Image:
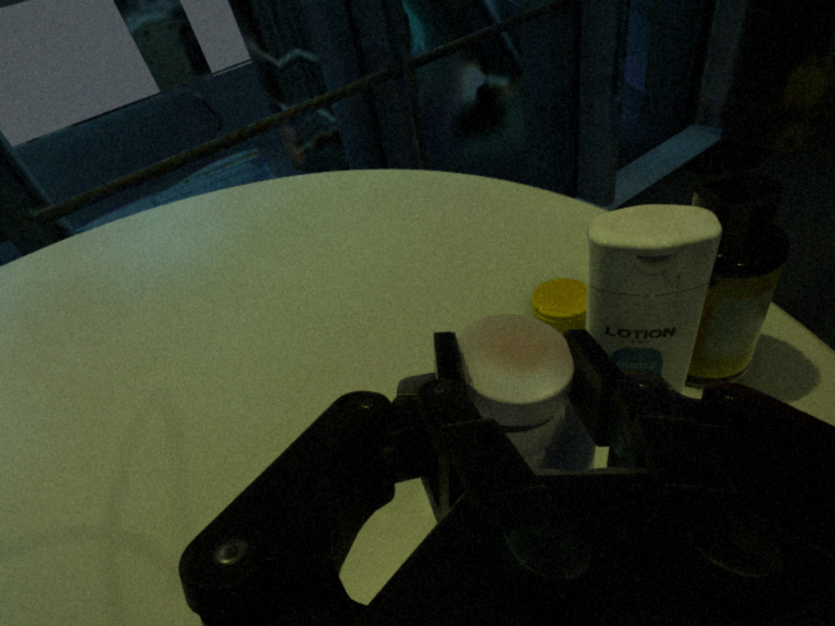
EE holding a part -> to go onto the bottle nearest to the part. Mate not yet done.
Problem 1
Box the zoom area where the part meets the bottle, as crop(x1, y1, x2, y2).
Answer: crop(400, 300, 610, 510)
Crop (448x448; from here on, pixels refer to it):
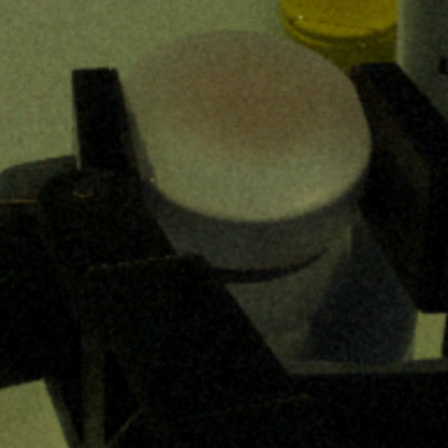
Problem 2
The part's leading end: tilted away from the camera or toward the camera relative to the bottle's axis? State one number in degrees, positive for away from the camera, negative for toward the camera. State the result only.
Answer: 1
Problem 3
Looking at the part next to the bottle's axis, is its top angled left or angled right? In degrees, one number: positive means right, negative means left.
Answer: 9
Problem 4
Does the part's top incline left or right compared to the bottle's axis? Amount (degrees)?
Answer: right, 9 degrees
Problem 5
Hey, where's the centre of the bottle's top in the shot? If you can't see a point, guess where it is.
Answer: [240, 194]
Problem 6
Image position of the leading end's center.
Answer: [234, 166]
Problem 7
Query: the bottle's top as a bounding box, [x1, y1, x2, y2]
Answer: [135, 117, 348, 283]
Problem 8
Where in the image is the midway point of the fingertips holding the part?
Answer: [228, 121]
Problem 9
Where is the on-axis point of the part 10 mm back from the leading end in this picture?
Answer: [240, 124]
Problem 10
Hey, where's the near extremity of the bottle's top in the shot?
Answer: [251, 283]
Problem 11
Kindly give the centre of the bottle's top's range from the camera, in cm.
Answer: 17.7 cm
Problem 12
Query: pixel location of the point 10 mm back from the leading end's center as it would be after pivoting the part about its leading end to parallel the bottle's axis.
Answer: [229, 124]
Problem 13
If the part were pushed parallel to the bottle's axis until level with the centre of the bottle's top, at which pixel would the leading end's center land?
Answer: [237, 194]
